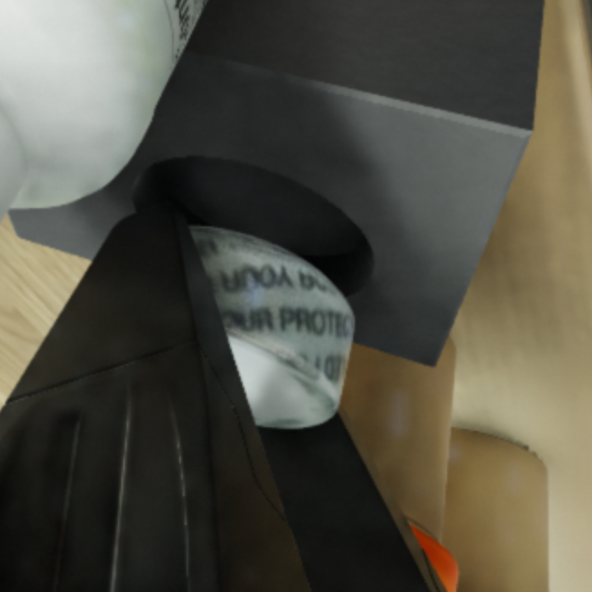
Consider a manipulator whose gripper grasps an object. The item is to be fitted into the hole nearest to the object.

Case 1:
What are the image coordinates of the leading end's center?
(239, 283)

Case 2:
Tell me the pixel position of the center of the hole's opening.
(248, 234)

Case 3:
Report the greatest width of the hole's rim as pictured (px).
255 px

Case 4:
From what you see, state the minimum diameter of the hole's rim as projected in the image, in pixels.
121 px

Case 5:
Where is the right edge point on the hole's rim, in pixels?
(370, 280)

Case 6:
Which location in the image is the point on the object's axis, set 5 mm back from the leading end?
(231, 310)

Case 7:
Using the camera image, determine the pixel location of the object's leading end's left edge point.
(133, 246)

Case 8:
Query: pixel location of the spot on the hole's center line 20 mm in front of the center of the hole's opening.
(211, 344)

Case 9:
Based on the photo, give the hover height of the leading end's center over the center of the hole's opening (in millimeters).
8 mm

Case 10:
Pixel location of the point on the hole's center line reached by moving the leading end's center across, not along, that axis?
(235, 274)

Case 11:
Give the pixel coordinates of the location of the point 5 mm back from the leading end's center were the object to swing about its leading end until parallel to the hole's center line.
(230, 310)

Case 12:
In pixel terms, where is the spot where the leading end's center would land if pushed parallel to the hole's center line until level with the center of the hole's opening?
(253, 243)

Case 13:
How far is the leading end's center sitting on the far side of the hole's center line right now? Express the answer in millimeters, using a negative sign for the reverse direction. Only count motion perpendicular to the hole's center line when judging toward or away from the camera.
2

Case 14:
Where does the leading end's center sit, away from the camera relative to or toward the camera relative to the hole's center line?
away

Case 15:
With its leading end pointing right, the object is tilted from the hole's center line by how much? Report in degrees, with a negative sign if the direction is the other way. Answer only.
-2.2

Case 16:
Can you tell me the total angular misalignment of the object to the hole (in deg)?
2.2°
